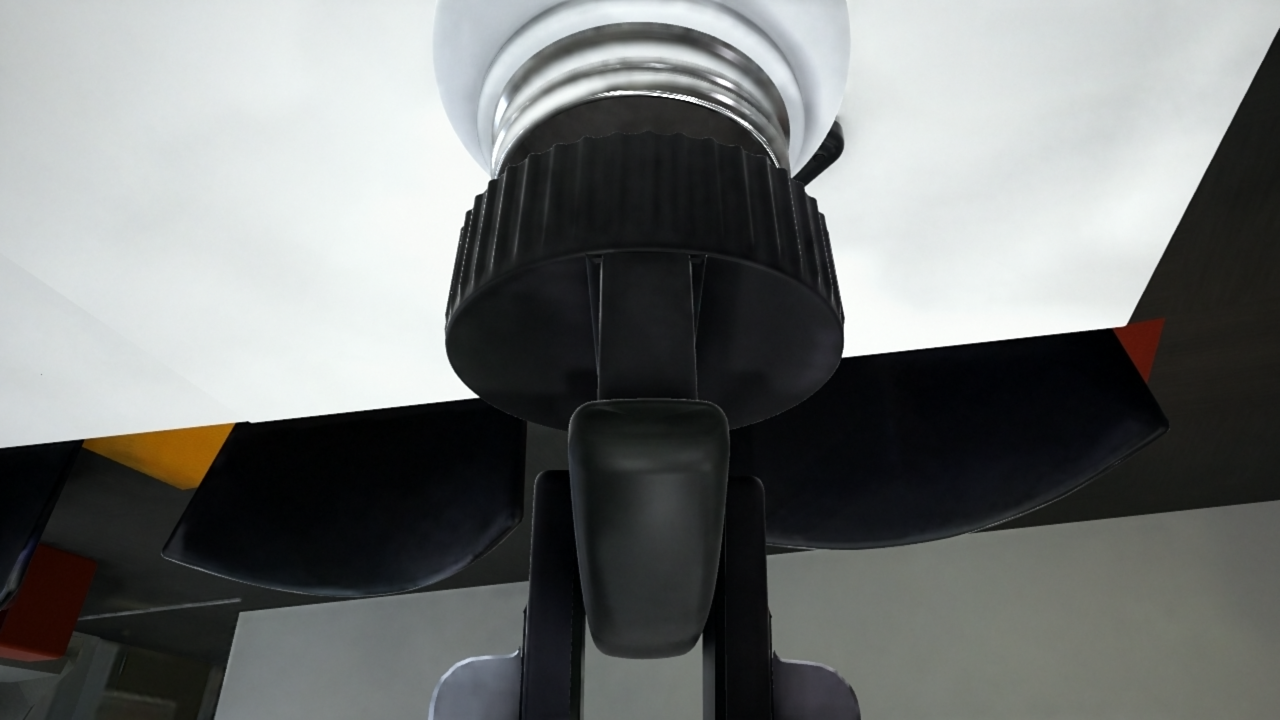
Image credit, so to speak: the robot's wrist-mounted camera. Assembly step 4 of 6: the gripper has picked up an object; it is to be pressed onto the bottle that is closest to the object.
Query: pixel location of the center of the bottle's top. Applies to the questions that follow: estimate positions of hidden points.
(639, 206)

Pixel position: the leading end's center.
(644, 259)

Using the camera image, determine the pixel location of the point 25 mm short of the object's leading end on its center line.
(644, 378)

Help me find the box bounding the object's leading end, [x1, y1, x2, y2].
[460, 128, 828, 347]

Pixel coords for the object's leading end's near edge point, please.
(645, 128)

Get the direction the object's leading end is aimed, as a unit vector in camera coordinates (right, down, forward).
[0.00, -0.88, 0.47]

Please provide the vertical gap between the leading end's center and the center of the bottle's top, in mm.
14

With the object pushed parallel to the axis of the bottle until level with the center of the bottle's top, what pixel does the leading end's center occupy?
(644, 205)

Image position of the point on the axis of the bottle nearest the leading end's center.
(639, 261)

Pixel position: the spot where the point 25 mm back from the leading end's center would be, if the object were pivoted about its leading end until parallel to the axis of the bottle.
(643, 375)

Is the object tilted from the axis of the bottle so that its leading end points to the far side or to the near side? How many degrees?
3° to the near side
